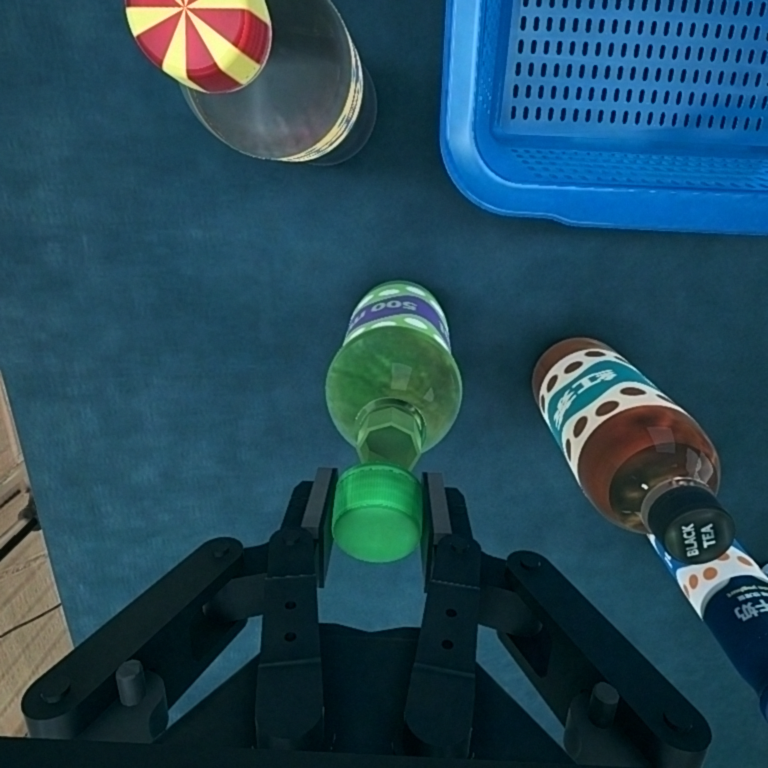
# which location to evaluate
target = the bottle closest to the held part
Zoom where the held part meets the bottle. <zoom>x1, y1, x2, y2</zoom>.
<zoom>290, 400, 460, 570</zoom>
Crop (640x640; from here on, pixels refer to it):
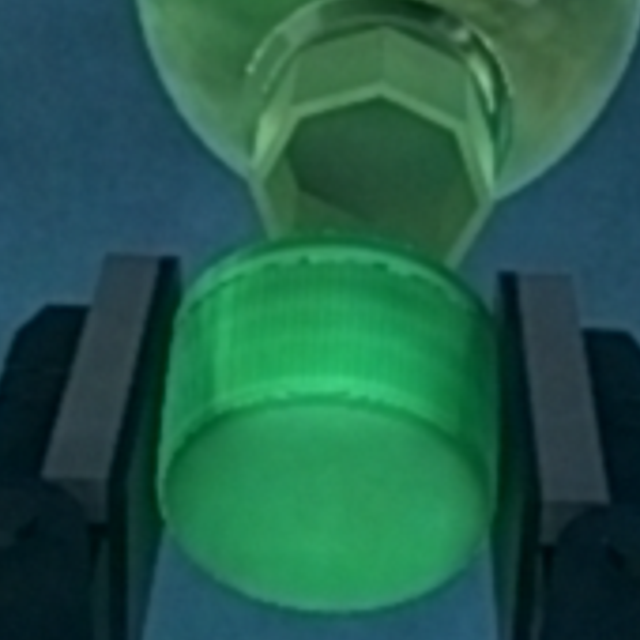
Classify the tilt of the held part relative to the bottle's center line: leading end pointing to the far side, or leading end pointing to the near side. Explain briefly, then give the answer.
If it were straight, the held part would be seen about 32° from end-on
It's seen about 46° from end-on
Its back end leans 46 - 32 = 14° to the far side, so its leading end points to the near side
Final answer: near side
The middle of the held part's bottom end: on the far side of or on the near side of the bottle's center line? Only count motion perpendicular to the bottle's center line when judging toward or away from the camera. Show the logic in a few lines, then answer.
Leading end at x=336, y=352, bottle at x=371, y=193
Gap along the axis ≈ 25.0 mm
Pushed straight on, it lands at x=349, y=223
Its miss has a component of 31.7 px to the far side
Scale that way ≈ 8.63 px/mm
Offset = 31.7 / 8.63 = 3.7 mm
Final answer: far side
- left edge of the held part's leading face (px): x=170, y=339
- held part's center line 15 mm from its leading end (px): x=327, y=479
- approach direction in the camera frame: [0.05, -0.35, 0.93]
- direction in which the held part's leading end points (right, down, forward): [0.04, -0.57, 0.82]
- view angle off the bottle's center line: 28 deg
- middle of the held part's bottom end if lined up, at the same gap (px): x=360, y=320
